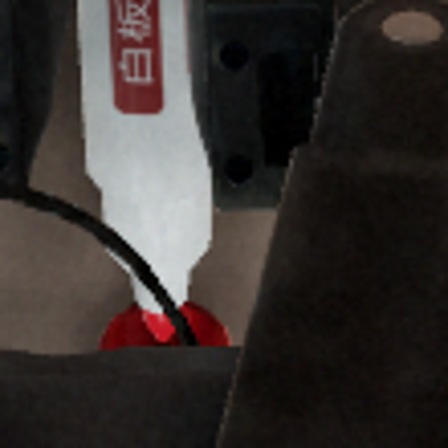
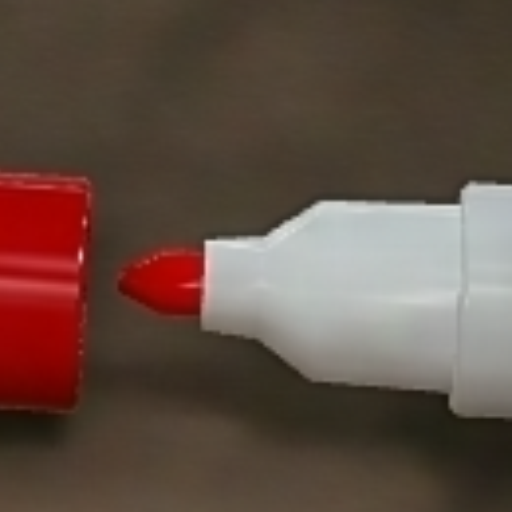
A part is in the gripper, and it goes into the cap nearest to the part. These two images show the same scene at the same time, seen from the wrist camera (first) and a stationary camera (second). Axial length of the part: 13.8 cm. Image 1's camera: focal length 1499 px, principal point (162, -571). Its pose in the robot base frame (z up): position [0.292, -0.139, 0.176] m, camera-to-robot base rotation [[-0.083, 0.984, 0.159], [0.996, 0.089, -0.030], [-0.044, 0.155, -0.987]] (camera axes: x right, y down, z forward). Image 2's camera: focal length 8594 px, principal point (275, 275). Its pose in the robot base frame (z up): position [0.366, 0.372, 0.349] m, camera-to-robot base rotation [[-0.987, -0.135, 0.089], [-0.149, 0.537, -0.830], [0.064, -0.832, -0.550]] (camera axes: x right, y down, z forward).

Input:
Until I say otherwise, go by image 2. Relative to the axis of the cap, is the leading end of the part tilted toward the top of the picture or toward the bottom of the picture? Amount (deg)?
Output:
1 degree down
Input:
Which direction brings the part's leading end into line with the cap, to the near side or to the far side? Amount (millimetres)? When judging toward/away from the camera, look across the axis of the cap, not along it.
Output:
1.0 mm to the far side
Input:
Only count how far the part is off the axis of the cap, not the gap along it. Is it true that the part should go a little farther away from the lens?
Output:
Yes
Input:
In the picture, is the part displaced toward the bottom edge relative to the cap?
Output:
No
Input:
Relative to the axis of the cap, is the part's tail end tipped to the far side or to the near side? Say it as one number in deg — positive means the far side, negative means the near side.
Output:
-1
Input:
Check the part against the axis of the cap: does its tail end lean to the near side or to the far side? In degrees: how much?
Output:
1 degree to the near side
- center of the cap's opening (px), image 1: (163, 344)
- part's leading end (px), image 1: (163, 336)
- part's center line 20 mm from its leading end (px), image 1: (156, 191)
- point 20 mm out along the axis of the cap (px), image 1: (156, 199)
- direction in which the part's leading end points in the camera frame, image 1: [0.04, 0.98, 0.17]
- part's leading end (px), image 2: (119, 280)
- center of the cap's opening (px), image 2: (84, 296)
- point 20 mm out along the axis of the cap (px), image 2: (363, 314)
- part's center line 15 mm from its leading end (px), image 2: (329, 291)
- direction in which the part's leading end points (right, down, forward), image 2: [-1.00, -0.05, -0.01]
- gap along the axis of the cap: 2.4 mm
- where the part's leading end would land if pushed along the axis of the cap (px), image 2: (85, 278)
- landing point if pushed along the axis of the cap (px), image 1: (164, 354)
